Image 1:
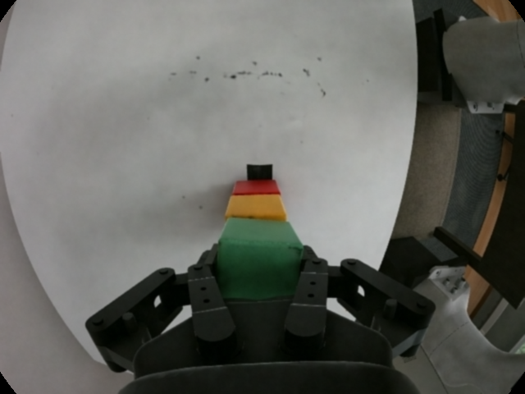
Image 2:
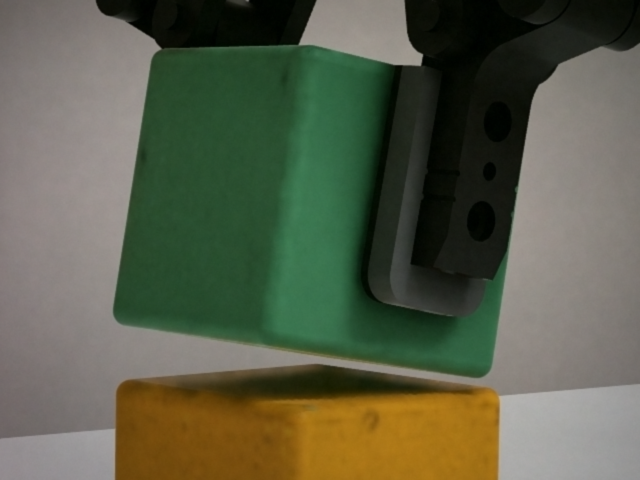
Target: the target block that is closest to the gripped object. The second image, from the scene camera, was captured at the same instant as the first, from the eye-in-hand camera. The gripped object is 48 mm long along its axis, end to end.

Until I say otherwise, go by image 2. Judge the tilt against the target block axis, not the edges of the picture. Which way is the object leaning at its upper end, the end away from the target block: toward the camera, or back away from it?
Back away from it

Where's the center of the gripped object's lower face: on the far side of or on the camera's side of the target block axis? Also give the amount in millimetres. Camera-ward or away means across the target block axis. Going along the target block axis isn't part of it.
1 mm to the camera's side

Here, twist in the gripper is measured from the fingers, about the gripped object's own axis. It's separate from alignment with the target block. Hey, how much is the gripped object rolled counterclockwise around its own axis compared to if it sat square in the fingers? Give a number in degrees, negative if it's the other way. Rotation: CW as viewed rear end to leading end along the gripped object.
-7.4

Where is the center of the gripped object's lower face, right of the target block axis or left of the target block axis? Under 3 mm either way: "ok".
ok

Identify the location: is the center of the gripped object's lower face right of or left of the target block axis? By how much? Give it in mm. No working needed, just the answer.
2 mm left

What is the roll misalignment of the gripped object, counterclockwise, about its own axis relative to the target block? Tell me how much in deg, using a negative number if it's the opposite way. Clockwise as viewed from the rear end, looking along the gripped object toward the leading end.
-6.5
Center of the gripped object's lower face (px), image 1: (256, 248)
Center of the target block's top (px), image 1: (256, 242)
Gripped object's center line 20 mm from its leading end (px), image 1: (257, 259)
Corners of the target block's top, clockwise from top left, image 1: (224, 216), (286, 214), (284, 264), (230, 266)
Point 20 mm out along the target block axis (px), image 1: (257, 256)
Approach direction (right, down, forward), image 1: [-0.04, -0.34, 0.94]
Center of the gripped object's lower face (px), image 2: (298, 352)
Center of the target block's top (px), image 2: (307, 383)
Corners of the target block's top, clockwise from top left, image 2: (112, 378), (317, 361), (503, 387), (296, 408)
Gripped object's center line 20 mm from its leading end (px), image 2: (315, 234)
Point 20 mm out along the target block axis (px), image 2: (309, 264)
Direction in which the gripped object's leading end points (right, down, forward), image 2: [-0.15, 0.99, -0.05]
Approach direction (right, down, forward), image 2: [-0.02, 1.00, 0.06]
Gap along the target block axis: 5 mm
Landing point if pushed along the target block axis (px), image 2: (297, 383)
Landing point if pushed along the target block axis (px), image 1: (256, 244)

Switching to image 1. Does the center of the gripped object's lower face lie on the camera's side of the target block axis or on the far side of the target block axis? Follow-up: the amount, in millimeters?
2 mm to the far side

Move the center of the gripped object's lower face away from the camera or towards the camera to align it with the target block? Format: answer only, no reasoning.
Towards
